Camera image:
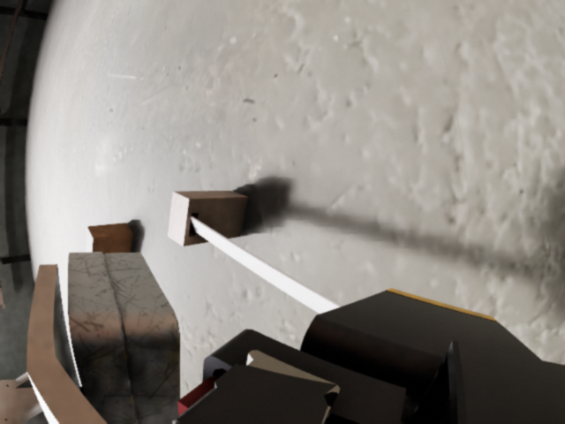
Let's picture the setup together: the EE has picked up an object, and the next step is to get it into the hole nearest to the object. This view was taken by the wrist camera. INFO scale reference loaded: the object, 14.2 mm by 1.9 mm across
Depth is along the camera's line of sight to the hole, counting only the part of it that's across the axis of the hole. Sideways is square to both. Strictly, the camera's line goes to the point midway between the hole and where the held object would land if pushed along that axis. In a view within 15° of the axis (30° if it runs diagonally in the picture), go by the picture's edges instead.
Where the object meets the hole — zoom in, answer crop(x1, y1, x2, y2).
crop(150, 190, 250, 290)
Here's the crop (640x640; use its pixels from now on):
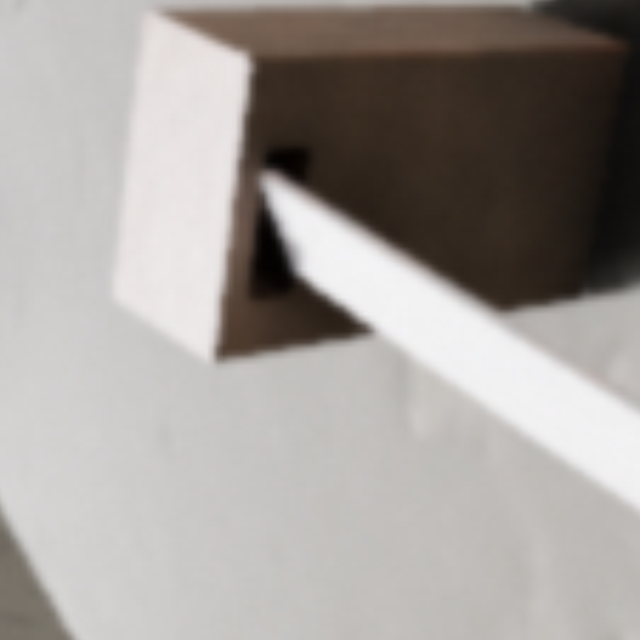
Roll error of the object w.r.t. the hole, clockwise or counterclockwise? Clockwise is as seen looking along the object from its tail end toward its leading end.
Counterclockwise
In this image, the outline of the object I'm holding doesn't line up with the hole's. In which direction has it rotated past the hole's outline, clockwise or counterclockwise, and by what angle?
Counterclockwise, 28°.
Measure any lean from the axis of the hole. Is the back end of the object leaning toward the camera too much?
Yes
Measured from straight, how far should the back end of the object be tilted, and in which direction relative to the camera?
10°, away from the camera
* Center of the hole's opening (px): x=278, y=224
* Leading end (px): x=283, y=221
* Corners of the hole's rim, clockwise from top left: x=265, y=149, x=311, y=146, x=291, y=295, x=246, y=302
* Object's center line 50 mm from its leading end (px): x=512, y=373
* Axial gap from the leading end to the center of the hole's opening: 1 mm
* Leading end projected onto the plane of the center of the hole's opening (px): x=278, y=218
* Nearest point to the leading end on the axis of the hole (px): x=282, y=226
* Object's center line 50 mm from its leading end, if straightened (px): x=574, y=377
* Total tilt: 10°
